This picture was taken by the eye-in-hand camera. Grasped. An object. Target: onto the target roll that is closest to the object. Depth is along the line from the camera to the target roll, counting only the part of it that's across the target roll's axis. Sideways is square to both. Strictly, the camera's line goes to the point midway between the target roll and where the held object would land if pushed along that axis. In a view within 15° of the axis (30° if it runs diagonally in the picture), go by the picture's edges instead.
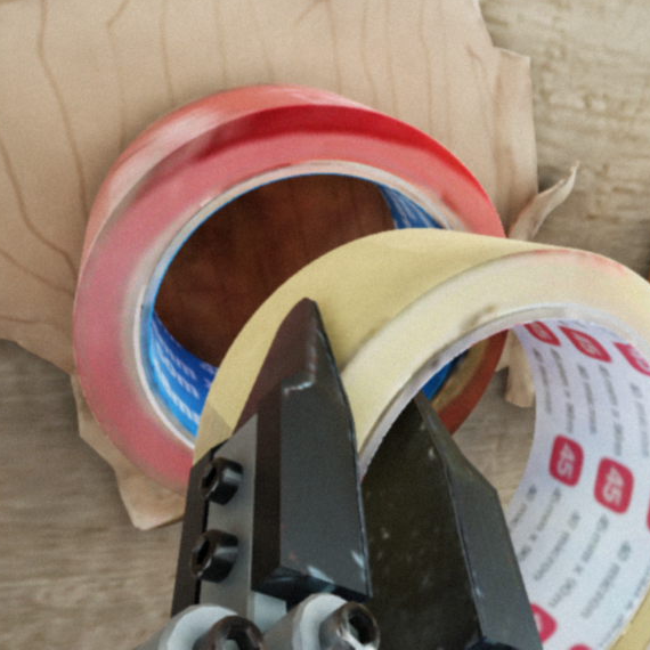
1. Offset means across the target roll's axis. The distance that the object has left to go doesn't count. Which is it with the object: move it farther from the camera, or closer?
Move it closer to the camera, 30.9 mm.
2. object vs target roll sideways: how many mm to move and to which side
4.1 mm, left
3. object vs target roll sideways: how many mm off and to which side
4.1 mm, right
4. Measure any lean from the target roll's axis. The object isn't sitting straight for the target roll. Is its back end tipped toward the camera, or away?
Toward
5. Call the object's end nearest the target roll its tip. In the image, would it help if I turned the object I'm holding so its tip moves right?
Yes
